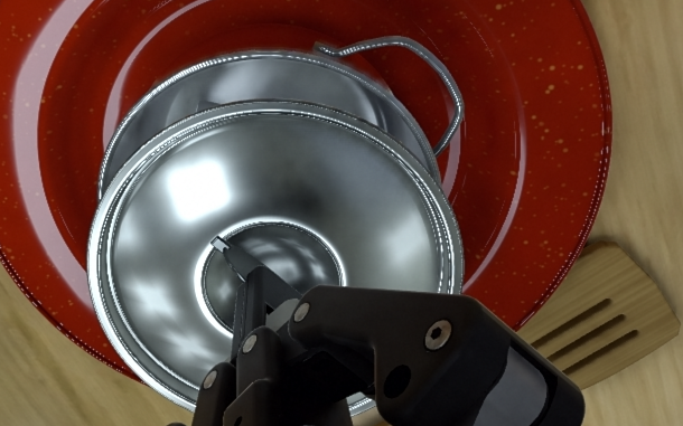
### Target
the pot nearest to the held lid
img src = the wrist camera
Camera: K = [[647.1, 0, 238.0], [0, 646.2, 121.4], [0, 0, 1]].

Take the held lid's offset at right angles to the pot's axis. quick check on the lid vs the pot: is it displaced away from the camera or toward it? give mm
away from the camera, 10.5 mm
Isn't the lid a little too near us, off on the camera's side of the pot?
No
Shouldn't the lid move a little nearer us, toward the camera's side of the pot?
Yes
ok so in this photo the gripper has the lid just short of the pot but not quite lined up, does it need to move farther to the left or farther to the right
farther to the left
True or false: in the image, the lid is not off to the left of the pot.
True
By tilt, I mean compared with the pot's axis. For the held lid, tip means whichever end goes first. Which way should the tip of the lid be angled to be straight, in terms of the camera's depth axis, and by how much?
Toward the camera, 6°
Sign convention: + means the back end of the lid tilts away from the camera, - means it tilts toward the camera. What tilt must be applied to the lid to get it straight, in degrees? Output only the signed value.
+6
